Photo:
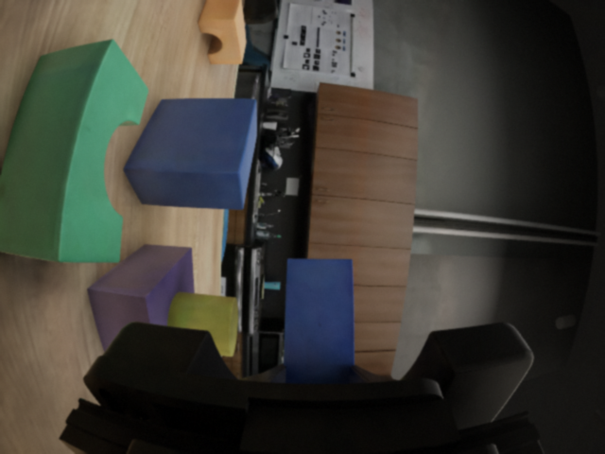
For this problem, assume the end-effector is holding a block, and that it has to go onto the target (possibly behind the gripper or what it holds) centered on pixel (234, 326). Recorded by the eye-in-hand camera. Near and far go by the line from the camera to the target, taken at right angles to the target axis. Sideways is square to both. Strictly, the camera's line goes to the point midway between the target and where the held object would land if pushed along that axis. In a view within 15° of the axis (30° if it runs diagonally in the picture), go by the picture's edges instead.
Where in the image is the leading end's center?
(290, 330)
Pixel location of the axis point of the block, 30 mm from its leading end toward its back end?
(337, 330)
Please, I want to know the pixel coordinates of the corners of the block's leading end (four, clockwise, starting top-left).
(286, 257), (296, 285), (293, 380), (282, 398)
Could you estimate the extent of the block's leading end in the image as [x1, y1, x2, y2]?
[282, 257, 296, 398]
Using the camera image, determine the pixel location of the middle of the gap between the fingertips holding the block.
(316, 369)
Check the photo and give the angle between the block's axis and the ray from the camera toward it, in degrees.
84.9°
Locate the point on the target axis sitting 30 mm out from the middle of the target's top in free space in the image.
(281, 330)
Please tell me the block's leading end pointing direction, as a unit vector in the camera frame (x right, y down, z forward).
[-1.00, 0.00, 0.05]
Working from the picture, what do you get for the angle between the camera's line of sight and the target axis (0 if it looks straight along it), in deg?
82.0°
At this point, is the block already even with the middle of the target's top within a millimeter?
no
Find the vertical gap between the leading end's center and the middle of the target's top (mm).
36 mm
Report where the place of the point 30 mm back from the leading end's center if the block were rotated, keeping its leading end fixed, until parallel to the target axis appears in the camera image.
(336, 331)
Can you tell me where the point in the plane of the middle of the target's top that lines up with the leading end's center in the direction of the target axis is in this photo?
(235, 326)
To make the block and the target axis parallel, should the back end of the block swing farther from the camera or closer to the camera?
farther
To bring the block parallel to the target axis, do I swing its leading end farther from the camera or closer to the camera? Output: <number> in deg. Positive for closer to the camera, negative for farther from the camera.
7.9
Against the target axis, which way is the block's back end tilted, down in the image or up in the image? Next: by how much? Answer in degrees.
up, 0.9°
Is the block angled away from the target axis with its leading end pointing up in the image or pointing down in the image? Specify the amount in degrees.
down, 0.9°
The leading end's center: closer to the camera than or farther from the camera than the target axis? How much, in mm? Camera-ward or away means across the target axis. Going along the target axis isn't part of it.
Can't tell exactly from this view: somewhere between 9 mm closer and 10 mm farther. I'd look again from closer, or from another side.
